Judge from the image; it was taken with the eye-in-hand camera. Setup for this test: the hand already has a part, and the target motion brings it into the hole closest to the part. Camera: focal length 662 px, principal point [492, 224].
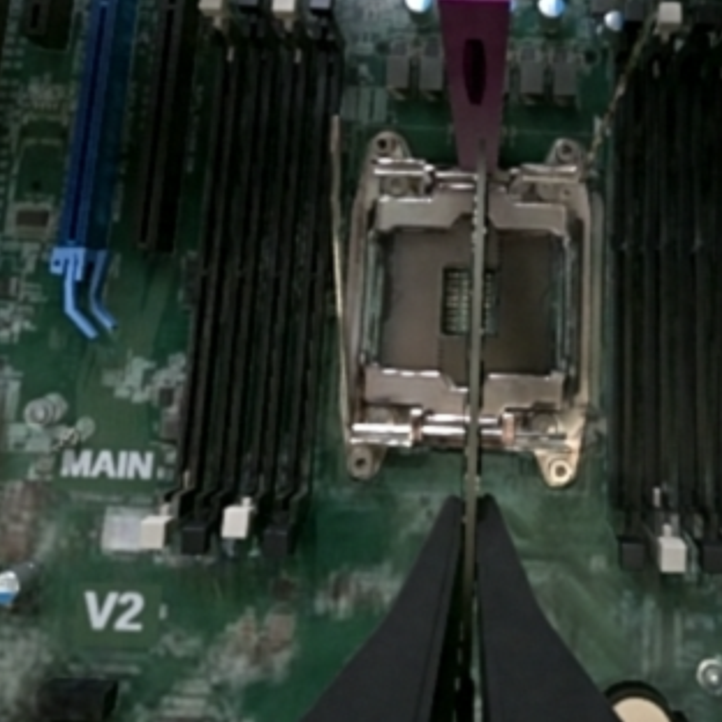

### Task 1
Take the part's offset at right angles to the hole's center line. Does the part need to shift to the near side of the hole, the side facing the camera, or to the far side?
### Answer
near
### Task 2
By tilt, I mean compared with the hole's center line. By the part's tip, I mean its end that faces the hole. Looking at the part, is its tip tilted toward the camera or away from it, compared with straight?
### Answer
away
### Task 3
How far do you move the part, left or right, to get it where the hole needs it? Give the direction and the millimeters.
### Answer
2.1 mm left
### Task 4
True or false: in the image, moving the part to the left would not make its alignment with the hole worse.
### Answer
True
